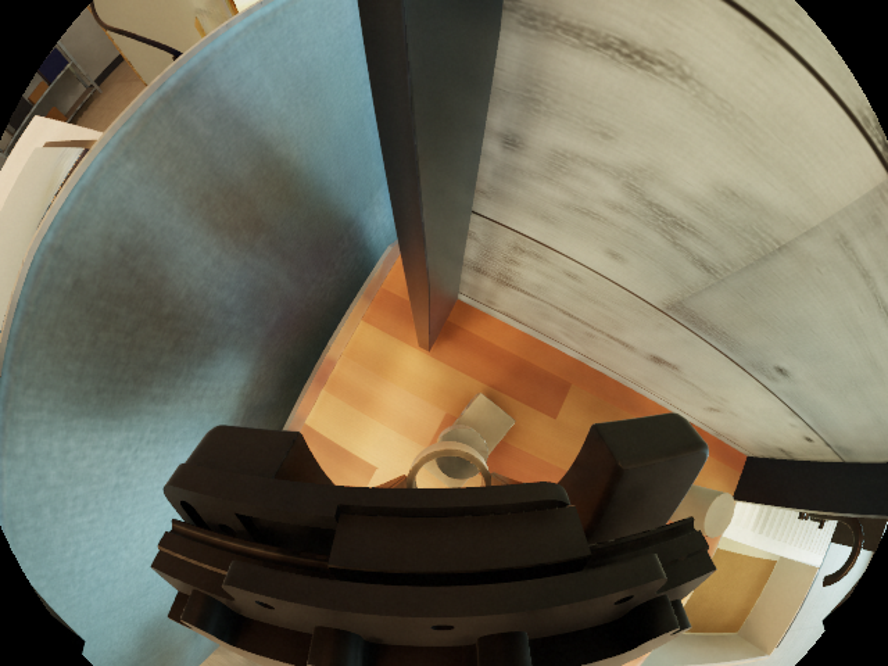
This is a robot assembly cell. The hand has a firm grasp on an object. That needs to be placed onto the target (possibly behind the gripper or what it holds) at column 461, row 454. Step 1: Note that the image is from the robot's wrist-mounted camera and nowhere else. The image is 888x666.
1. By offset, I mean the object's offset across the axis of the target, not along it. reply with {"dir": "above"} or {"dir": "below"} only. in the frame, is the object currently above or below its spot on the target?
{"dir": "below"}
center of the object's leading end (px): (448, 478)
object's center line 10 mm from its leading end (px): (449, 486)
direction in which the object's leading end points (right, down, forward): [0.01, 0.09, 1.00]
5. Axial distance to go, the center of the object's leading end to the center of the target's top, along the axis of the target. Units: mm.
Can't tell exactly from nearly end-on: about 2 to 21 mm. A side view would settle it.
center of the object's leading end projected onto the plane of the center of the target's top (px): (448, 474)
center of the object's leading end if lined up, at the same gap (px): (462, 457)
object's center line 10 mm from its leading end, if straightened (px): (449, 483)
